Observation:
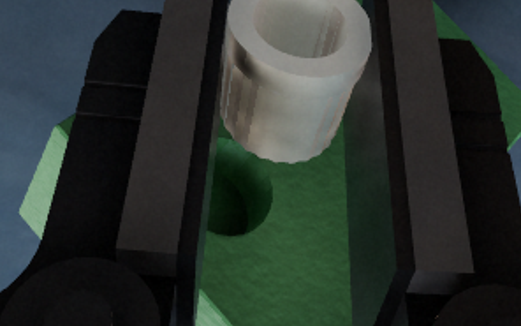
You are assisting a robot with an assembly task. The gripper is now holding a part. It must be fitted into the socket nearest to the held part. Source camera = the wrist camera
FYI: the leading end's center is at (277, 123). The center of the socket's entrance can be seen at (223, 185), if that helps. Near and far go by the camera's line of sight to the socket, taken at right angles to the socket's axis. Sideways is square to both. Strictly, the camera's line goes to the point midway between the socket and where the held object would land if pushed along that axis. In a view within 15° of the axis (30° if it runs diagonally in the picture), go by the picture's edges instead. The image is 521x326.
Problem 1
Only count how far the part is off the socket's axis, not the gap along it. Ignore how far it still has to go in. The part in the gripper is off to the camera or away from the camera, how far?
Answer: To the camera, 5.4 mm.
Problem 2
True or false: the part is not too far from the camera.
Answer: True
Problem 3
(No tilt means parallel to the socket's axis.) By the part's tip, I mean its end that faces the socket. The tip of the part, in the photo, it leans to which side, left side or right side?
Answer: right
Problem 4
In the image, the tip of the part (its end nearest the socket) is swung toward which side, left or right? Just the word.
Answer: right
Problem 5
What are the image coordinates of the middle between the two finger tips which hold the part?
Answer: (291, 75)
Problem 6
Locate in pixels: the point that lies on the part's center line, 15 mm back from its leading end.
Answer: (299, 40)
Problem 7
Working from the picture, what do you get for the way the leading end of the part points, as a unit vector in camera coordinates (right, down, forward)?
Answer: [-0.17, 0.68, 0.71]
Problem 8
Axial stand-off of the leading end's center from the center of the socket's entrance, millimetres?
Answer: 28.1 mm
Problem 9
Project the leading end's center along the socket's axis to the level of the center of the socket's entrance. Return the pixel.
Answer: (204, 210)
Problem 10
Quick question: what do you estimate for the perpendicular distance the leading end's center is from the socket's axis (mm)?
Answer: 5.4 mm
